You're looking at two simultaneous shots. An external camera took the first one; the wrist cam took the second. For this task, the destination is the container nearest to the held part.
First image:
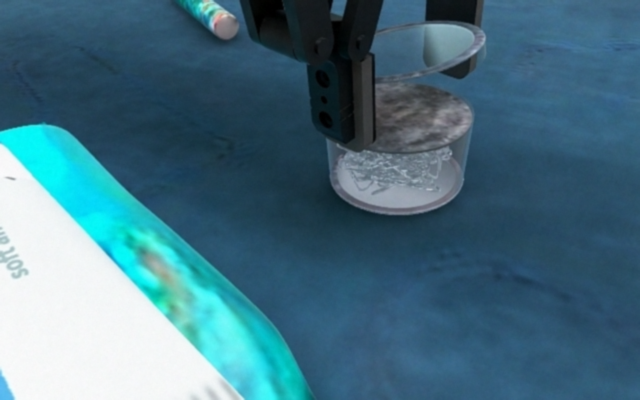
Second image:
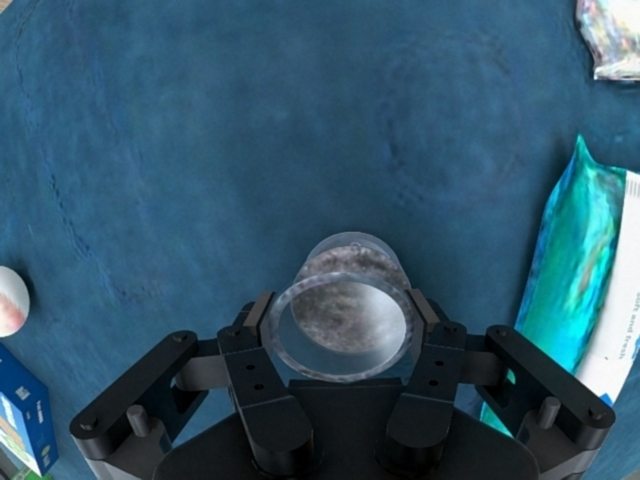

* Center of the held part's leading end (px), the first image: x=404, y=63
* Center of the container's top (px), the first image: x=398, y=113
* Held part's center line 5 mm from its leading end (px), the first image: x=402, y=51
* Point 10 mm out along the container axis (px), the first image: x=398, y=90
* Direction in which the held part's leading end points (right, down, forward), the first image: [0.22, 0.84, 0.50]
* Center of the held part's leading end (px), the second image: x=341, y=325
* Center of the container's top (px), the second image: x=351, y=303
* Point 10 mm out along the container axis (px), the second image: x=350, y=313
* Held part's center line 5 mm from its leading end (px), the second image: x=341, y=333
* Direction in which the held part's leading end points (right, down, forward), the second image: [0.04, -0.44, 0.90]
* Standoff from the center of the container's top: 19.4 mm
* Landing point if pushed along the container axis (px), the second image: x=343, y=305
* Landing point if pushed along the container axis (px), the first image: x=402, y=109
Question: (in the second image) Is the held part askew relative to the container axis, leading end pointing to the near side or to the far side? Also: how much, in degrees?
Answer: Near side, 10°
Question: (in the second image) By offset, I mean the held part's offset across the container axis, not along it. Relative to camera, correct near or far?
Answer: Near
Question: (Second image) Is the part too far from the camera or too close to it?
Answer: Too far from the camera, by 1.2 mm.
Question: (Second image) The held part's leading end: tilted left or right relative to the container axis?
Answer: Left
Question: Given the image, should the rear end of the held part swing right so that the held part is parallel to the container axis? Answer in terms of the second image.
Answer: No
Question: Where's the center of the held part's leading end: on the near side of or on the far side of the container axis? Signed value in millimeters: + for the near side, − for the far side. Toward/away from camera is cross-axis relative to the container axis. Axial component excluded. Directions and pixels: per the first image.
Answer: -3.6
